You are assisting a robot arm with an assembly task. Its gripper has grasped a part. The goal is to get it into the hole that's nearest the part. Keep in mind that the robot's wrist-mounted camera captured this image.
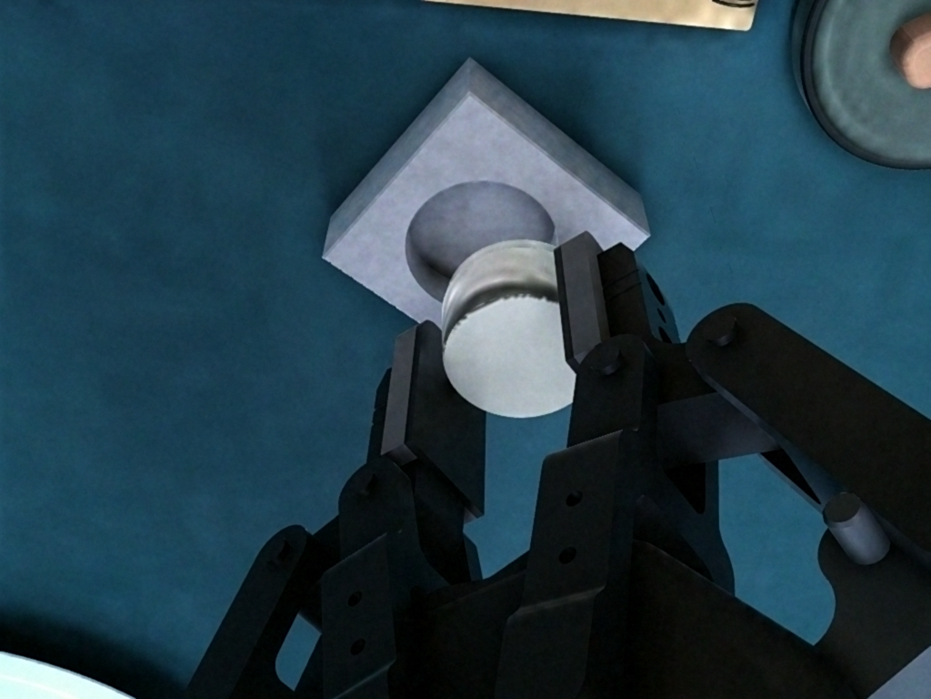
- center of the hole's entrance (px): (481, 249)
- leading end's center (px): (519, 302)
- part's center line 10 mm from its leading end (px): (521, 331)
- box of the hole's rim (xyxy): [405, 181, 558, 312]
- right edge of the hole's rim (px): (558, 246)
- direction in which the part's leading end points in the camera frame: [0.02, -0.60, 0.80]
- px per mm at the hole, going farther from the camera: 4.0
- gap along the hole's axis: 21.0 mm
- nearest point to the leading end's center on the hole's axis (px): (482, 303)
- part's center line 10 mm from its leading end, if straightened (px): (521, 331)
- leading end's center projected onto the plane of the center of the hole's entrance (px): (516, 248)
